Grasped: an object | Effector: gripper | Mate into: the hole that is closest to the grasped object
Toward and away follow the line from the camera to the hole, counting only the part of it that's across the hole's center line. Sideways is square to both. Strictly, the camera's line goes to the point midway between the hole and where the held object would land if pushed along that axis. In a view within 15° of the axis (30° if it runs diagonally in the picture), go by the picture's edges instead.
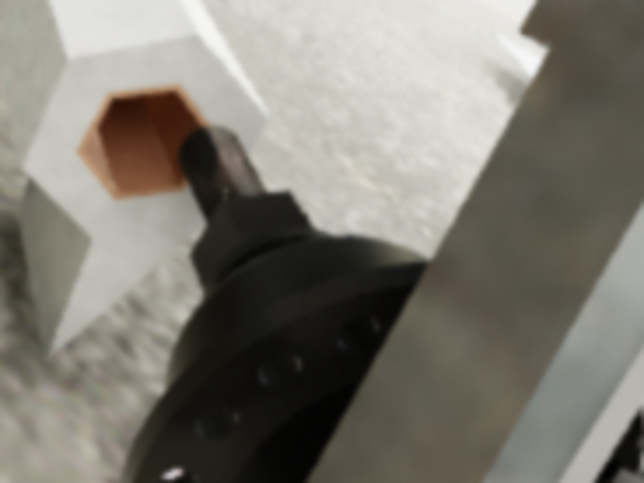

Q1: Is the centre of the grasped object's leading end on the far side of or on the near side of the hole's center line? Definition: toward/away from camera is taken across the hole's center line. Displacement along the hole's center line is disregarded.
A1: far side

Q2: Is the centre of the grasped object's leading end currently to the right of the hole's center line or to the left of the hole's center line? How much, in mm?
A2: 6.3 mm right

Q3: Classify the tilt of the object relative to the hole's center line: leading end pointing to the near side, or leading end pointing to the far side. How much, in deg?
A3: 1 degree to the near side

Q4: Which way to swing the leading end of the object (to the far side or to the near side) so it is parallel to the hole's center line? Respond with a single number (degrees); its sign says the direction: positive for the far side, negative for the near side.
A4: +1

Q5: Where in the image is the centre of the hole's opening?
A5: (146, 143)

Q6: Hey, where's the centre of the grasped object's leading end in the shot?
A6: (207, 149)

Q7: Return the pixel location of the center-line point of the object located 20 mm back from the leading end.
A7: (256, 246)

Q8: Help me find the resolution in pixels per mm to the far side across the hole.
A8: 7.1

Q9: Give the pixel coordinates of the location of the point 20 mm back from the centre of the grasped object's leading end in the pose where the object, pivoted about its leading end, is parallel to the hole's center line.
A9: (254, 245)

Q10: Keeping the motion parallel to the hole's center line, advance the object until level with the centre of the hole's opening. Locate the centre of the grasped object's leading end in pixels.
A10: (204, 143)

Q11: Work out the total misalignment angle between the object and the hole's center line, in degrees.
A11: 1
